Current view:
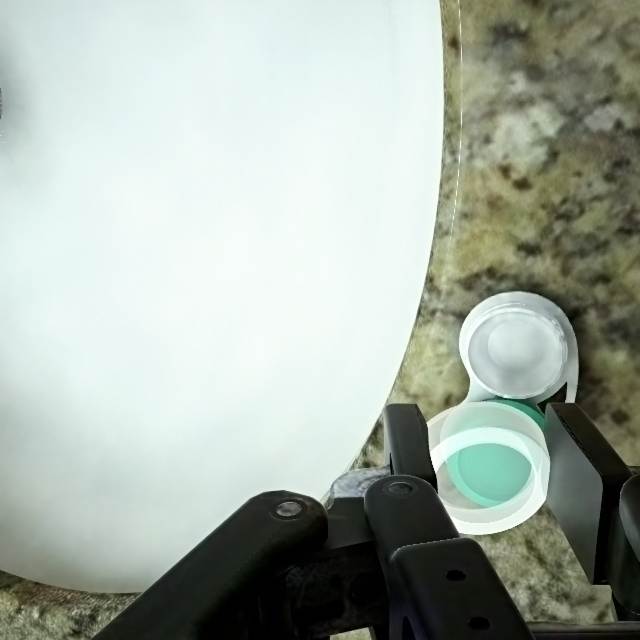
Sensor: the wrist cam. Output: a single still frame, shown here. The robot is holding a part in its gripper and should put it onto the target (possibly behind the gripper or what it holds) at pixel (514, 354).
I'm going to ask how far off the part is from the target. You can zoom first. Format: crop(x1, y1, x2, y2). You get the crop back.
crop(300, 300, 630, 630)
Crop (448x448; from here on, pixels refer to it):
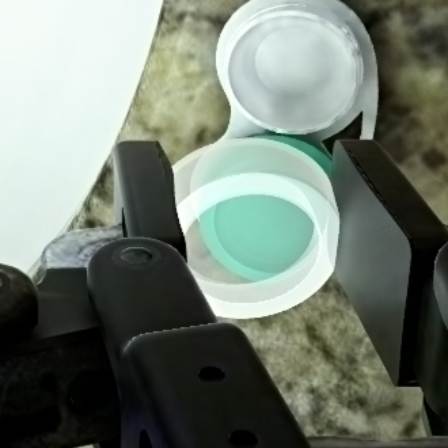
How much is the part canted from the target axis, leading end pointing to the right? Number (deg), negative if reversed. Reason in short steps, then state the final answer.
Leading end at (240, 216)
10 mm back along its center line: (251, 254)
If it were straight, that would be at (233, 247)
The difference has a component of 18.6 px to the right
At about 6.45 px/mm, that's 18.6 / 6.45 = 2.9 mm
Its back end leans asin(2.9 / 10) = 17° that way, so its leading end points to the left
=> -17
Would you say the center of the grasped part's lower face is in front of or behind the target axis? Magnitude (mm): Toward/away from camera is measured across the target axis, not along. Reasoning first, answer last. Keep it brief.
Leading end at (240, 216), target at (291, 74)
Gap along the axis ≈ 42.3 mm
Pushed straight on, it lands at (262, 111)
Its miss has a component of 42.4 px away from the viewer
Scale that way ≈ 4.51 px/mm
Offset = 42.4 / 4.51 = 9.4 mm
=> 9.4 mm behind
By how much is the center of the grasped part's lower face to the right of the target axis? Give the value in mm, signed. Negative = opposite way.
-4.1
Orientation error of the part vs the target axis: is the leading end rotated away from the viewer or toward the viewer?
toward
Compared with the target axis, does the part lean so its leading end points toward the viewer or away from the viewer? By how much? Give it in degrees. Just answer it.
5° toward
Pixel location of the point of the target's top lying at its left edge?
(223, 60)
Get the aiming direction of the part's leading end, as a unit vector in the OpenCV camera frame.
[0.01, -0.46, 0.89]
